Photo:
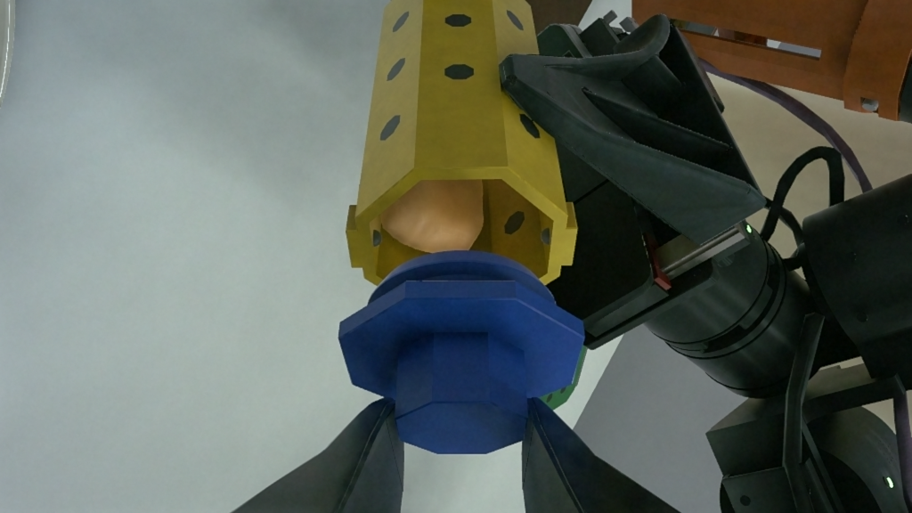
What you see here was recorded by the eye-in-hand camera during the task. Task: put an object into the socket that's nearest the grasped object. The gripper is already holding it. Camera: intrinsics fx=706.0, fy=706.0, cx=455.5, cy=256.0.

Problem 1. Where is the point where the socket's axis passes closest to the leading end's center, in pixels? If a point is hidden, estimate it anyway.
(462, 299)
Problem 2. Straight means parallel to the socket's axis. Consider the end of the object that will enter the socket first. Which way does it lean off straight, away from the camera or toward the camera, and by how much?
Toward the camera, 8°
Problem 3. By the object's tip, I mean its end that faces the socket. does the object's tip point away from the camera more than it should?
no
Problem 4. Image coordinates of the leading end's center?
(461, 299)
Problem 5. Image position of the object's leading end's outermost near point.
(460, 247)
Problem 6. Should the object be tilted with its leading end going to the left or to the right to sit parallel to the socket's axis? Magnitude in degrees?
1 deg left
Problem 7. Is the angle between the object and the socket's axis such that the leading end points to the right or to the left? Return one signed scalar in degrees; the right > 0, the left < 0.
1
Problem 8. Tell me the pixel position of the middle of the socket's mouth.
(461, 248)
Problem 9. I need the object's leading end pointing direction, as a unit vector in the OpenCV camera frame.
[0.00, -0.80, 0.60]
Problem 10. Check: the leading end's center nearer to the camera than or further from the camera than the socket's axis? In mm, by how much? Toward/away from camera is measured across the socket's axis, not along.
0.2 mm nearer
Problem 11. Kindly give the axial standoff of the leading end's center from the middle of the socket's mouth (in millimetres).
15.3
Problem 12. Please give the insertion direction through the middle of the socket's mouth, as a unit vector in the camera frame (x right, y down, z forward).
[-0.01, -0.71, 0.71]
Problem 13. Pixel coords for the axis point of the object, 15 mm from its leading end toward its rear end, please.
(461, 363)
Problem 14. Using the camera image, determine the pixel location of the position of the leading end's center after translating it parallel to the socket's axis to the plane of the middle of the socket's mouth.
(460, 248)
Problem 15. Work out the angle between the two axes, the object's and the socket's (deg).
8
